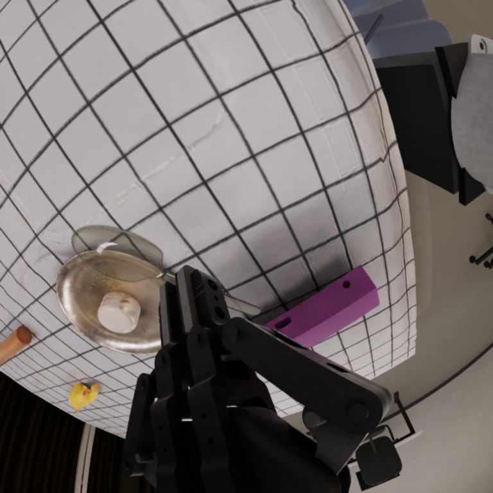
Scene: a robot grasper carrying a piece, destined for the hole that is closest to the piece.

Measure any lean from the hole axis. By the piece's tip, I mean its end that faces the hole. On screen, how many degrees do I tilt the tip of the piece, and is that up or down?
4°, down

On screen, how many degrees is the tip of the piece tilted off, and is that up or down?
4°, up

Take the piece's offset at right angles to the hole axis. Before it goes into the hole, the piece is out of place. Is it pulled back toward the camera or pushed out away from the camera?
Pushed out

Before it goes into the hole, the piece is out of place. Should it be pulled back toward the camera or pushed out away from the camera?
Pulled back

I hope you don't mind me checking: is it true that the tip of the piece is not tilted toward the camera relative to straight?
No
